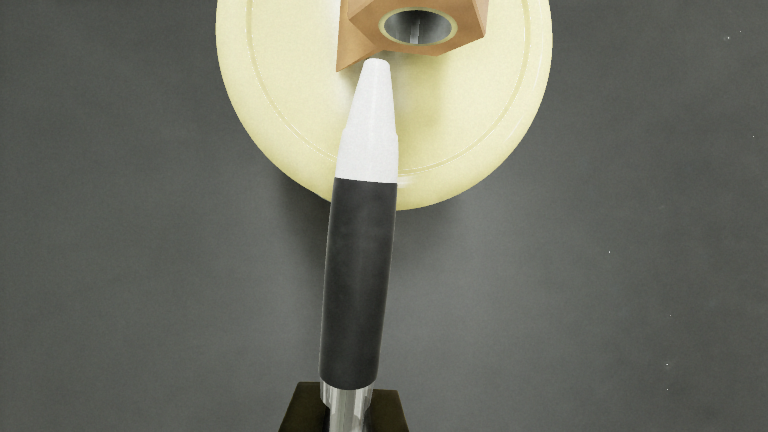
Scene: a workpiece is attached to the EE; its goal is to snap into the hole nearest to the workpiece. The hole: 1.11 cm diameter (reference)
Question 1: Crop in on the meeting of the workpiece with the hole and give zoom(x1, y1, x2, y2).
zoom(180, 0, 550, 370)
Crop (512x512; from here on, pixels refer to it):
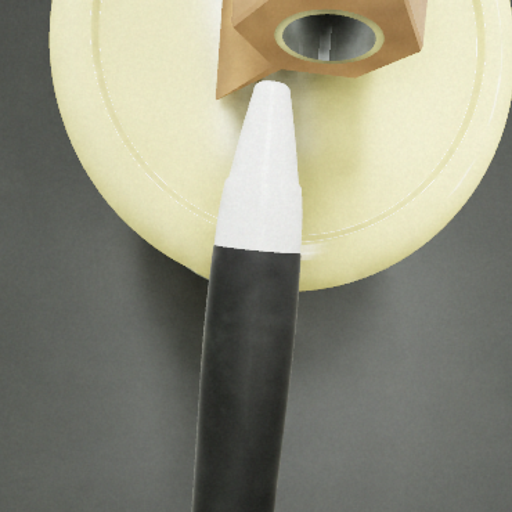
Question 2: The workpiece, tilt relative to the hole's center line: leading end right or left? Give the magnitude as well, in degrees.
Right, 1°
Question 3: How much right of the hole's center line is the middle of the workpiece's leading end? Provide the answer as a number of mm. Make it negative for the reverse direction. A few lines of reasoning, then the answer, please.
Leading end at x=272, y=86, hole at x=328, y=39
Gap along the axis ≈ 6.9 mm
Pushed straight in, it lands at x=277, y=23
Its miss has a component of 52.3 px left
Scale that way ≈ 8.6 px/mm
Offset = 52.3 / 8.6 = 6.1 mm
Final answer: -6.1
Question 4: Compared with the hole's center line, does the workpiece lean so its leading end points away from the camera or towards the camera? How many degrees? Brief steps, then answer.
If it were straight, the workpiece would be seen about 69° from end-on
It's seen about 74° from end-on
Its tail end leans 74 - 69 = 5° away from the camera, so its leading end points towards the camera
Final answer: Towards, 5°
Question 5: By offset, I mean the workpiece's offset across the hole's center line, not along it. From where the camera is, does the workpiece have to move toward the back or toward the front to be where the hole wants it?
back
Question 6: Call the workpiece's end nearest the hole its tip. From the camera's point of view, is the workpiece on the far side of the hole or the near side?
The near side
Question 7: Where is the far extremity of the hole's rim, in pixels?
x=324, y=60
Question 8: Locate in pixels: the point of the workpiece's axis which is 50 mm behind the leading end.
x=235, y=491
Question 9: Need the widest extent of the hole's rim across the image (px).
94 px
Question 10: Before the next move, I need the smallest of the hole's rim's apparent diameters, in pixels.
46 px
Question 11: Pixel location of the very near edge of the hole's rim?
x=333, y=14
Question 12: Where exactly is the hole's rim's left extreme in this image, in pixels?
x=282, y=35
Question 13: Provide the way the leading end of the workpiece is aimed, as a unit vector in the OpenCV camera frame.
[0.10, -0.99, -0.14]
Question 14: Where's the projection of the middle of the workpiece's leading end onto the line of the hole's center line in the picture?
x=323, y=98
